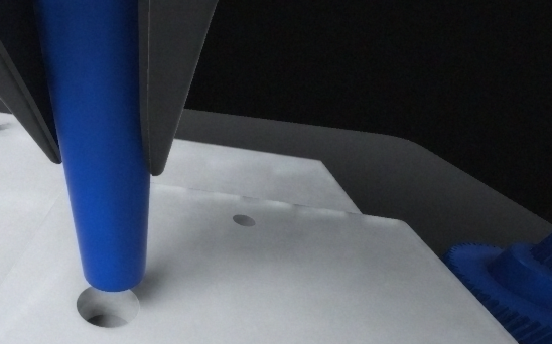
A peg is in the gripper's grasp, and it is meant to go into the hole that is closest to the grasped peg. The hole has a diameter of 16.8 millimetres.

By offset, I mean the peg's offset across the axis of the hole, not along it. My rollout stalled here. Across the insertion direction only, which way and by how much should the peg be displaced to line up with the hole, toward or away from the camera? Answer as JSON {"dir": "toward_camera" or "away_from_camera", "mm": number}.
{"dir": "toward_camera", "mm": 1.6}

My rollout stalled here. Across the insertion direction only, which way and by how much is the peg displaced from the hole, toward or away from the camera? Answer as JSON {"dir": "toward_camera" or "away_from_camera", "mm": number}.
{"dir": "away_from_camera", "mm": 1.6}

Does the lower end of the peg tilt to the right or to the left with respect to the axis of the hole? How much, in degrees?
right, 6°

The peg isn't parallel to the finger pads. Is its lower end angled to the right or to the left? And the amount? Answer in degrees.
right, 1°

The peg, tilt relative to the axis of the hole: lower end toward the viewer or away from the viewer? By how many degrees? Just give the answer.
away, 6°

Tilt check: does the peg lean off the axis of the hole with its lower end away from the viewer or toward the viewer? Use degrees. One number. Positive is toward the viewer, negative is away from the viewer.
-6

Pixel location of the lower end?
[114, 269]

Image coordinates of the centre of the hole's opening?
[108, 303]

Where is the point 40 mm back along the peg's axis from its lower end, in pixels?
[101, 71]

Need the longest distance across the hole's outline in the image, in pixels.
62 px

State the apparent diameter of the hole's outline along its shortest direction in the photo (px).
44 px

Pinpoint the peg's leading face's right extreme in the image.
[145, 269]

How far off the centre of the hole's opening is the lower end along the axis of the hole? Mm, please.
10.6 mm

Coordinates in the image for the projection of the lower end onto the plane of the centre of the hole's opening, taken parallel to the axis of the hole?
[112, 299]
